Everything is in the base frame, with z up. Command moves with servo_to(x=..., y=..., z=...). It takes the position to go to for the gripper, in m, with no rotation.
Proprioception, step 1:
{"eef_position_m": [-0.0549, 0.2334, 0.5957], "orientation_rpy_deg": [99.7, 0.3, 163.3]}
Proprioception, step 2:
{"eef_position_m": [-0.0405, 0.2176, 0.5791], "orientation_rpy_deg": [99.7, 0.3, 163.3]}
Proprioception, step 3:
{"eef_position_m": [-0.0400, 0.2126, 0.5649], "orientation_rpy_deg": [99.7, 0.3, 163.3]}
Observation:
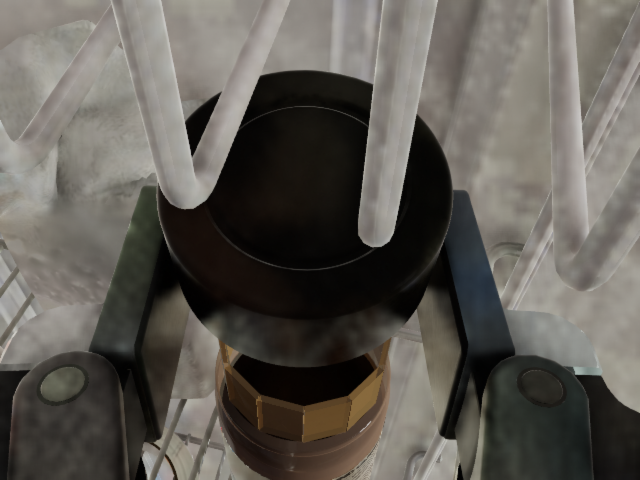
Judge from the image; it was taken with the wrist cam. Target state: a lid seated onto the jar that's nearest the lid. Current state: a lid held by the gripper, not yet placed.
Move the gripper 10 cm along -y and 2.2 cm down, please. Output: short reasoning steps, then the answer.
Now at [-0.0400, 0.2126, 0.5649]
Move by [0.0000, -0.1000, -0.0220]
x: -0.0400 + 0.0000 = -0.0400
y: 0.2126 - 0.1000 = 0.1126
z: 0.5649 - 0.0220 = 0.5429
Answer: servo_to(x=-0.0400, y=0.1126, z=0.5429)
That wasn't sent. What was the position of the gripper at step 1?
[-0.0549, 0.2334, 0.5957]
